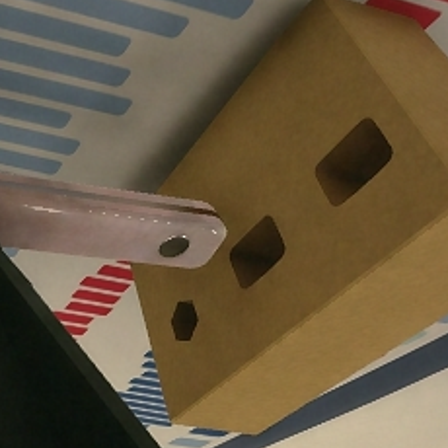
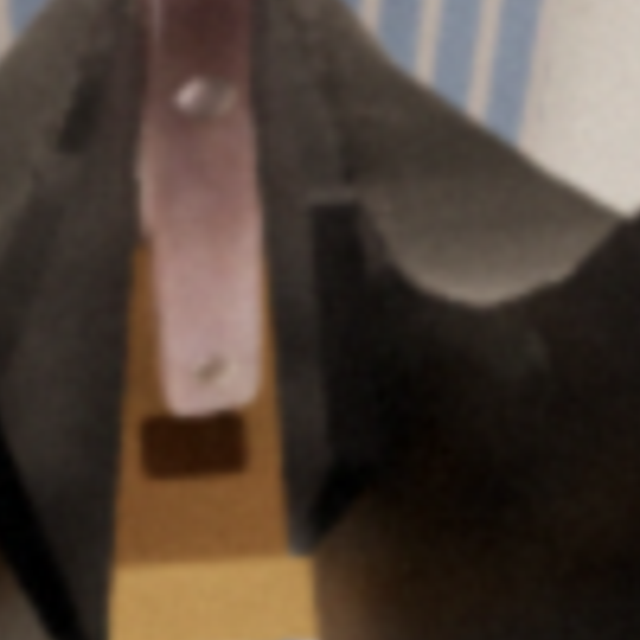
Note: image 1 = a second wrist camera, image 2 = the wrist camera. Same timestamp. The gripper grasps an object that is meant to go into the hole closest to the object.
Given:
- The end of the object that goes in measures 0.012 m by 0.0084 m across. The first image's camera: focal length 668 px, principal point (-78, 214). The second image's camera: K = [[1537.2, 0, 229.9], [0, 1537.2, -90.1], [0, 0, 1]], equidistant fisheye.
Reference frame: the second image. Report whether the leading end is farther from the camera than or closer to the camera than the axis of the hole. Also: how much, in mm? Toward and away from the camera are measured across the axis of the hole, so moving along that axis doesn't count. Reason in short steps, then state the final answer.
The second image: leading end at (207, 395), hole at (194, 445)
The first image: leading end at (216, 237), hole at (255, 252)
Let g be the gap along the axis, d the offset away from the second image's camera, and s the offset to the right in the second image
s ≈ 1.9 mm
In the second image it looks 6.3 mm out along the axis: 0.59 g + 0.81 d - 0.01 s = 6.3
In the first image it looks -1.4 mm across the axis (down is positive): -0.76 d - 0.65 s = -1.4
Solving: g = 10.4 mm, d = 0.2 mm
=> Farther, 0.2 mm
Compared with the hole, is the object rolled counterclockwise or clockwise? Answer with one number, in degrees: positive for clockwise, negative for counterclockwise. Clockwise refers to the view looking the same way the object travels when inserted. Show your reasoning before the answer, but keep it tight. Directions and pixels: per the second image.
Across its leading end, its midline runs from (172, 402) to (243, 388)
Matched to the hole, that would run from (171, 398) to (243, 392)
So it's rolled about 8° counterclockwise
=> -8
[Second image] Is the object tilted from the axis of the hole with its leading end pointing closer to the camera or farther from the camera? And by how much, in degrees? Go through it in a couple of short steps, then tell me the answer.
If it were straight, the object would be seen about 38° from end-on
It's seen about 34° from end-on
Its back end leans 38 - 34 = 4° closer to the camera, so its leading end points farther from the camera
=> Farther, 4°
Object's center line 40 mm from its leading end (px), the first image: (25, 213)
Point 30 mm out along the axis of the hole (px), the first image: (120, 226)
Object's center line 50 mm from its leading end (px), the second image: (198, 118)
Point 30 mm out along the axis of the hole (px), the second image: (190, 294)
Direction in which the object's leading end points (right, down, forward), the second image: [0.01, 0.79, 0.61]
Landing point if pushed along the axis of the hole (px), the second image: (208, 443)
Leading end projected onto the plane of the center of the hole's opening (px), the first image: (261, 246)
